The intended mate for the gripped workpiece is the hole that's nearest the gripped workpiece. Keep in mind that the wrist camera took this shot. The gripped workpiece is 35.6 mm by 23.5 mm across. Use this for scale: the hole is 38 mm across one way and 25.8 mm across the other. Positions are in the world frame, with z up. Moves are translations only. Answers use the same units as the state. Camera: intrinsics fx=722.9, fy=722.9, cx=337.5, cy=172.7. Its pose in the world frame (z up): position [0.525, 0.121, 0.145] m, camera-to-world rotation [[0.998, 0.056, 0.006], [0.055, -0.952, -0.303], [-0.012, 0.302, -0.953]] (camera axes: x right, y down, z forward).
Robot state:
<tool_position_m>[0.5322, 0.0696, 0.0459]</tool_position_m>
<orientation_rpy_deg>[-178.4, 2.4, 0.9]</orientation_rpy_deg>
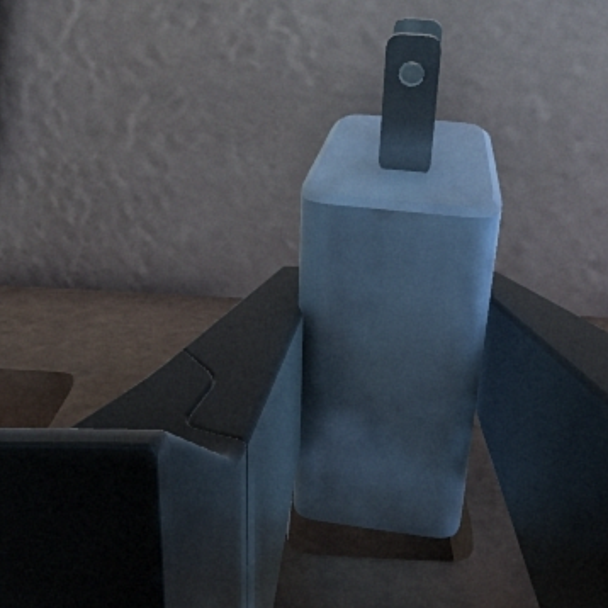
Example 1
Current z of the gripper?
0.0459
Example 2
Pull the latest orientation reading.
[-178.4, 2.4, 0.9]
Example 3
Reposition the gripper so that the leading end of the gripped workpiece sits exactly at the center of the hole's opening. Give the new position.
[0.5309, 0.0674, 0.0473]
